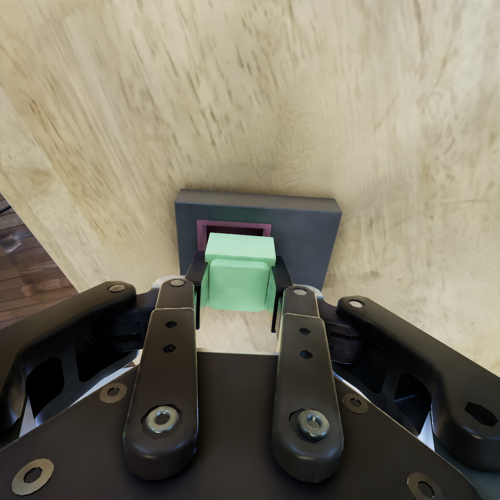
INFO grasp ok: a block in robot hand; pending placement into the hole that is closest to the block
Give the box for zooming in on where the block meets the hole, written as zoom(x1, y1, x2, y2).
zoom(170, 180, 330, 340)
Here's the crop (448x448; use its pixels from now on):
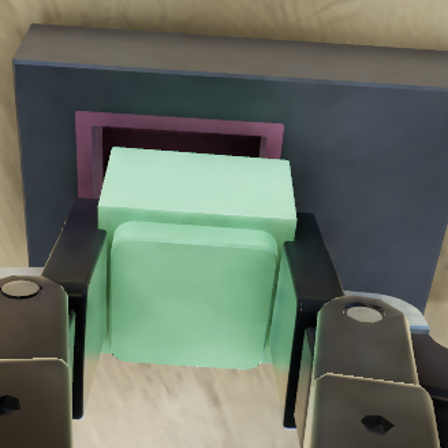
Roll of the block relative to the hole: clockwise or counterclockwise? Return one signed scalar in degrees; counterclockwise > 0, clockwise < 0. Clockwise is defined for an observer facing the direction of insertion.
-1
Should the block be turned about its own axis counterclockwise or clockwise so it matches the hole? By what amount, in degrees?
1° counterclockwise
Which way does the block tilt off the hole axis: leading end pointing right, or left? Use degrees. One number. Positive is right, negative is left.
0
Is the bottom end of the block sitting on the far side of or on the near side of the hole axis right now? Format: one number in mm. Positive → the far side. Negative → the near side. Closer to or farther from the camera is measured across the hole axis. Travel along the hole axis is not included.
0.1
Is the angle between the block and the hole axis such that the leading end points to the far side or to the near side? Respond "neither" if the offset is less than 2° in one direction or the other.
neither
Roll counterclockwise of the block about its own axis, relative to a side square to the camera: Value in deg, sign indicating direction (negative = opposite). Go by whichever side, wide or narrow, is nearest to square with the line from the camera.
-1
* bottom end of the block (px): (195, 225)
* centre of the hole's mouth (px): (176, 204)
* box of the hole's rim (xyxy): [91, 125, 267, 273]
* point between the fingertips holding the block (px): (192, 257)
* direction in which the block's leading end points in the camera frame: [0.00, -0.54, 0.84]
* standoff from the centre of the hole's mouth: 6.5 mm
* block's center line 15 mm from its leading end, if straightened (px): (191, 276)
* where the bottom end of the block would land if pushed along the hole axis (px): (196, 206)
